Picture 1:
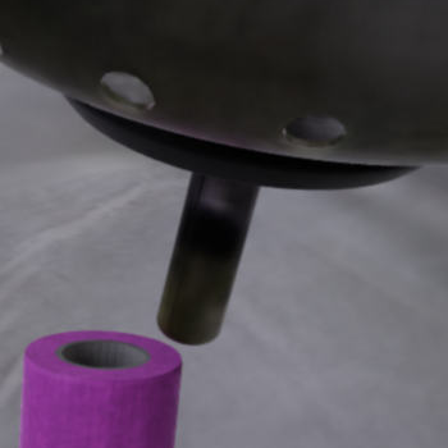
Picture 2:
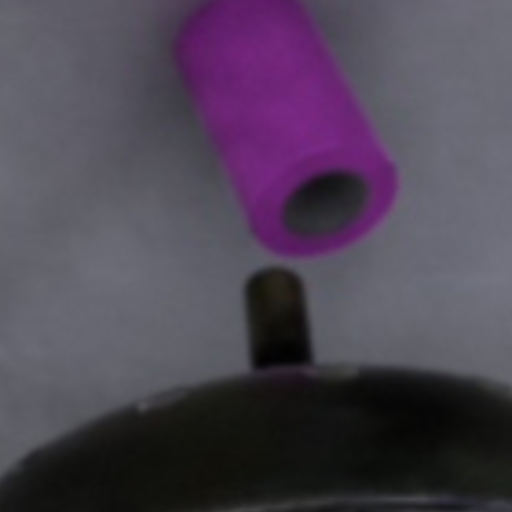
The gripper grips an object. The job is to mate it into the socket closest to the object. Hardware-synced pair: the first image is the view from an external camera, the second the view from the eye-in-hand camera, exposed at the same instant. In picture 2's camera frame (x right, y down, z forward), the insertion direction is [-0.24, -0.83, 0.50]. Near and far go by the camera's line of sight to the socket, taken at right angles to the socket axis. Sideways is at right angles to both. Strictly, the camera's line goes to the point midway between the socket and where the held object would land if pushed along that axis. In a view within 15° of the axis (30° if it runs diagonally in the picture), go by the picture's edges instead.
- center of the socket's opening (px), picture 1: [102, 354]
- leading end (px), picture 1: [186, 334]
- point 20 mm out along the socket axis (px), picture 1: [116, 169]
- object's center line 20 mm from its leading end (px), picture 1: [232, 155]
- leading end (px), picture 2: [272, 281]
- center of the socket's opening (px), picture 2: [325, 203]
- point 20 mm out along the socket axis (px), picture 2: [393, 342]
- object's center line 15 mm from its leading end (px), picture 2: [285, 395]
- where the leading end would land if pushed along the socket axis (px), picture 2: [260, 254]
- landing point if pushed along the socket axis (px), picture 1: [182, 371]

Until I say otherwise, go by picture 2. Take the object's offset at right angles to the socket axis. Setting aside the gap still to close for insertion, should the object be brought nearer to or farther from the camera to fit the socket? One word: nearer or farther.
nearer

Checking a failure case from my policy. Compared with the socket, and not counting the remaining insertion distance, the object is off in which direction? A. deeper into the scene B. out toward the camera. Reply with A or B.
A
